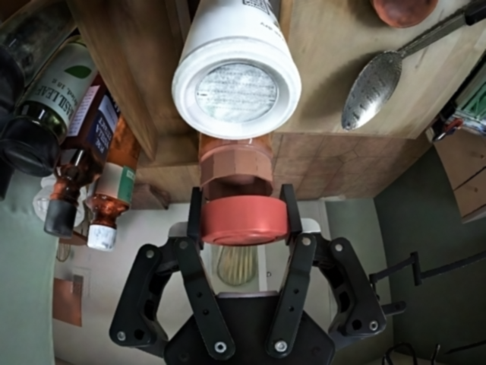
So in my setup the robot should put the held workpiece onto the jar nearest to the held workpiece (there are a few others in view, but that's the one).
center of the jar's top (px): (237, 191)
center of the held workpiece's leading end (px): (243, 210)
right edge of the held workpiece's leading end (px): (286, 208)
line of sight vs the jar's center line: 66°
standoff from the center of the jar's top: 11.4 mm
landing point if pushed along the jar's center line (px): (242, 194)
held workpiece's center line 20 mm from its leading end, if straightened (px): (245, 240)
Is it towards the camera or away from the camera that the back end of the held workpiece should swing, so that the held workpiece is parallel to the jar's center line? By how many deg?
towards, 2°
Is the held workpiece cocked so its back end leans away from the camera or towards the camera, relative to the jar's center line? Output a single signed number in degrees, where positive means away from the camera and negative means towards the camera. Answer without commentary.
2
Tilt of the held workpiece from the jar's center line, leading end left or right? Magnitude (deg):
0°
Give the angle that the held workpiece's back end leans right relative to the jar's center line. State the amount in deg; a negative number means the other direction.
0
